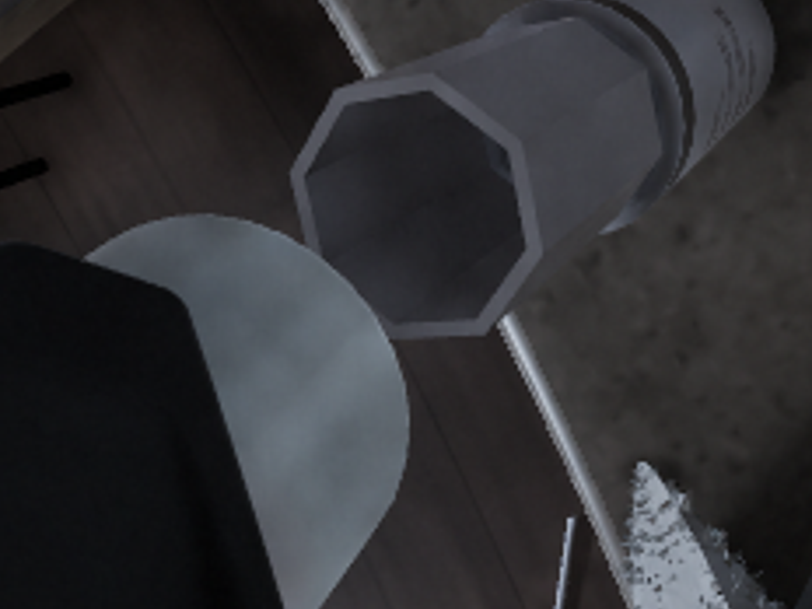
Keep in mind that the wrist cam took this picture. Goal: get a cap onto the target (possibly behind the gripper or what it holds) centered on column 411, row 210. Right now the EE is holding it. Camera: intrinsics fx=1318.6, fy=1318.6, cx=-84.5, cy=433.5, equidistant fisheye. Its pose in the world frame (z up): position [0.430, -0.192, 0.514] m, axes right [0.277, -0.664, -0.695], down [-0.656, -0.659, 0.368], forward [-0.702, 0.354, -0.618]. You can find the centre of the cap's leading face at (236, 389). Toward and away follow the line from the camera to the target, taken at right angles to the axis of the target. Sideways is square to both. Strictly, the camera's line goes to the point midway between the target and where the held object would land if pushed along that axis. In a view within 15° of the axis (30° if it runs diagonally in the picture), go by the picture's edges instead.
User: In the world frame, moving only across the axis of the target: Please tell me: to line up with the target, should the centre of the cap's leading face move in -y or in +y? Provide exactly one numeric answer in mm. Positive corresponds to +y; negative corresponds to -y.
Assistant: 1.1
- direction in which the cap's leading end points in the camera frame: [0.61, -0.44, 0.66]
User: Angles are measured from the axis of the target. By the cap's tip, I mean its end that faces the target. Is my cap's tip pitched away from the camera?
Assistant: Yes.
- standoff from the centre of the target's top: 22.6 mm
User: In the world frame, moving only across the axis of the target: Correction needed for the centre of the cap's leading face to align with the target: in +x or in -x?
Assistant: +x
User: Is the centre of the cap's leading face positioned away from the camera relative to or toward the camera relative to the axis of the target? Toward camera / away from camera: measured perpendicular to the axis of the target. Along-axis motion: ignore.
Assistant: away
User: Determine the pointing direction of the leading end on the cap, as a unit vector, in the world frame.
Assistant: [0.00, 0.12, -0.99]
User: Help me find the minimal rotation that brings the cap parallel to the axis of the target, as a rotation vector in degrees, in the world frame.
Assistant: [-7, 0, 0]
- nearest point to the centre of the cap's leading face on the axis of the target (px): (286, 284)
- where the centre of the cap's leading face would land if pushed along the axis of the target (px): (365, 303)
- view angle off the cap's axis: 37°
